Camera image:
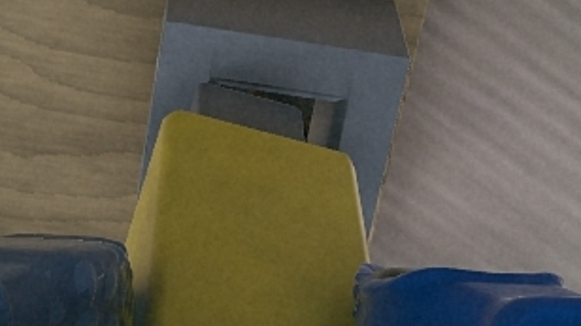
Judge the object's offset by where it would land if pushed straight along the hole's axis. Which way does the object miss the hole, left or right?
left
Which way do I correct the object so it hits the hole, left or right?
right
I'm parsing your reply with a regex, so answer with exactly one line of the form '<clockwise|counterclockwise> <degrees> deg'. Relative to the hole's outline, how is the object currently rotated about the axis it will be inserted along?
clockwise 7 deg
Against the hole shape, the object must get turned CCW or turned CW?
CCW
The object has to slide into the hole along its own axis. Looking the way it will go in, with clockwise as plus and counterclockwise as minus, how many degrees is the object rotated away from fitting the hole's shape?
+7°
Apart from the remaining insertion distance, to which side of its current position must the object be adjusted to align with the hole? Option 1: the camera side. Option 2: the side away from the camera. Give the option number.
2
